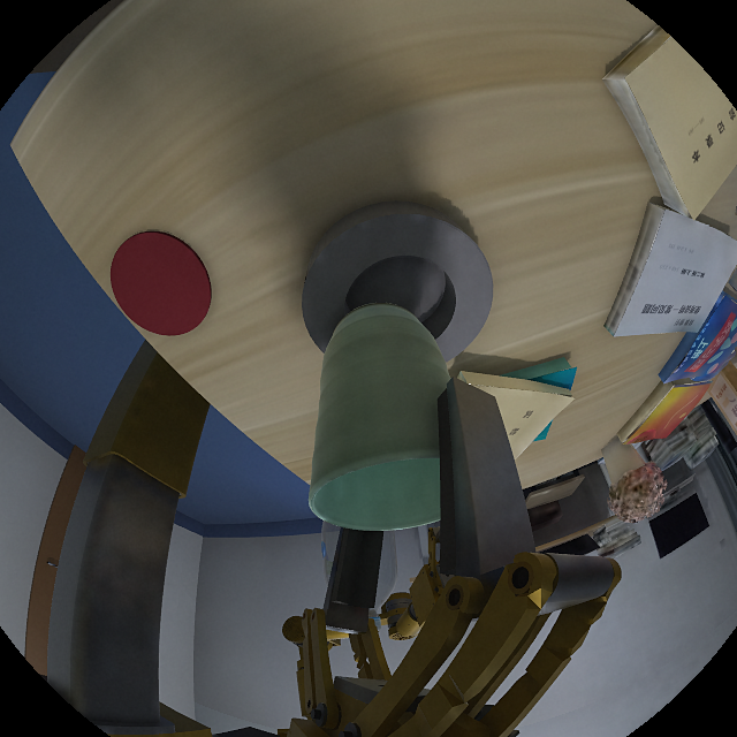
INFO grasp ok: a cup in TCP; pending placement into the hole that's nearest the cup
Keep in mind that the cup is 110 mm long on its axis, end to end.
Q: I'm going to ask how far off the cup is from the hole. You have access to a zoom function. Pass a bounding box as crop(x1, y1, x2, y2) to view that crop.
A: crop(120, 160, 580, 620)
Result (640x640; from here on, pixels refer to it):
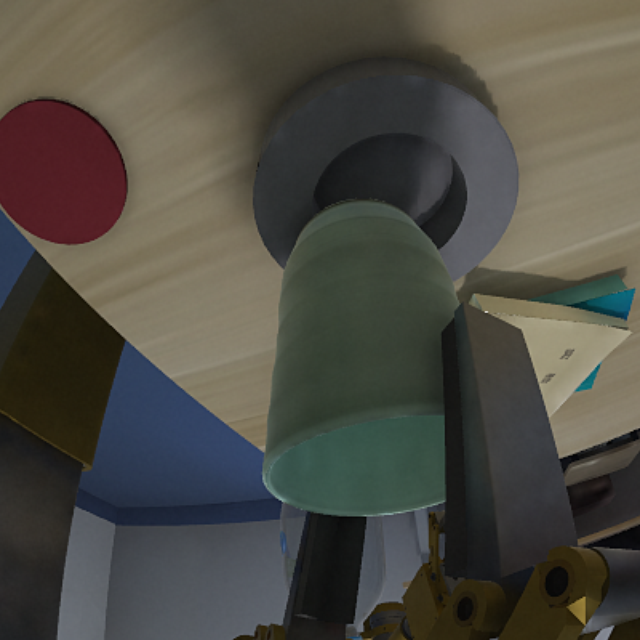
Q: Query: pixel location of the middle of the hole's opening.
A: (391, 208)
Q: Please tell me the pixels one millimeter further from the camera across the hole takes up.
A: 1.8
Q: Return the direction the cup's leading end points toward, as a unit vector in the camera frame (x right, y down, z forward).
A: [-0.06, -0.69, 0.72]
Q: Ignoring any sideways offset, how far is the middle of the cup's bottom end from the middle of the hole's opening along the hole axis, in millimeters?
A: 5.1 mm
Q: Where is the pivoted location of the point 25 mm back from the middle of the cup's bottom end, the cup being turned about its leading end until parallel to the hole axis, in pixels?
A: (364, 289)
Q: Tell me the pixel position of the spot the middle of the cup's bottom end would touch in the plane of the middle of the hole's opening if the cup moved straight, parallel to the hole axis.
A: (357, 246)
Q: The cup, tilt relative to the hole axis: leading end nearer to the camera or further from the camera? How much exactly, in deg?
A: Further, 1°
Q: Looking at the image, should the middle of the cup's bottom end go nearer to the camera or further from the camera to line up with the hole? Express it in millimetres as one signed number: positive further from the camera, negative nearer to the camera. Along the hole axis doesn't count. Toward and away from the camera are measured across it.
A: -17.8
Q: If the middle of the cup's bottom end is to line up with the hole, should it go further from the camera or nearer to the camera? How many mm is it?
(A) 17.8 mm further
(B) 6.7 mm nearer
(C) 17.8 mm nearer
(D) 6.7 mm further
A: C
